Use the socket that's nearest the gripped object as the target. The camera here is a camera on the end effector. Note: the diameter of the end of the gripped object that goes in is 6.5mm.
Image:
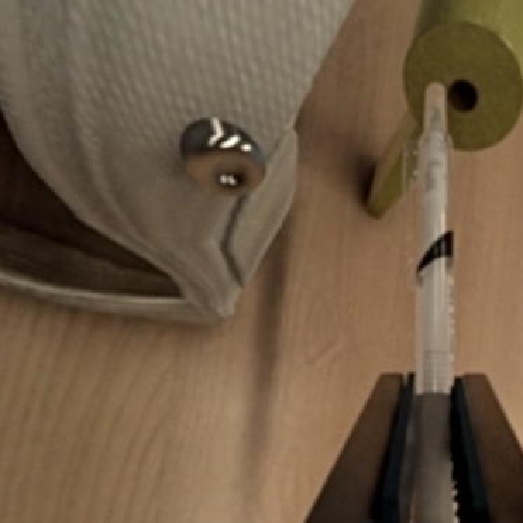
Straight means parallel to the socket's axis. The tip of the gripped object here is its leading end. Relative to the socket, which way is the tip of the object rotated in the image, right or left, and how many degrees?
Left, 12 degrees
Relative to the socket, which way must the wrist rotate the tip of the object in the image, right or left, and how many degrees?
Right, 12 degrees
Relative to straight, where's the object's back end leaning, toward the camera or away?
It's leaning toward the camera.
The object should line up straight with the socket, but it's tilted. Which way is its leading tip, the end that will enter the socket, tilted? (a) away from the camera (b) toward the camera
a
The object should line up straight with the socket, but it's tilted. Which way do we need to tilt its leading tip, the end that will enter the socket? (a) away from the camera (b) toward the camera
b
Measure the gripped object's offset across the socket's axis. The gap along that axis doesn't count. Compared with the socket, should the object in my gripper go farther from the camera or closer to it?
It should go farther from the camera.
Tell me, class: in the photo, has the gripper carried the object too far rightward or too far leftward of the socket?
It has carried it too far leftward.
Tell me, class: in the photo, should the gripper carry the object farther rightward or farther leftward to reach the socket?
It should carry it farther rightward.
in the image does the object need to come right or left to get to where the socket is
right
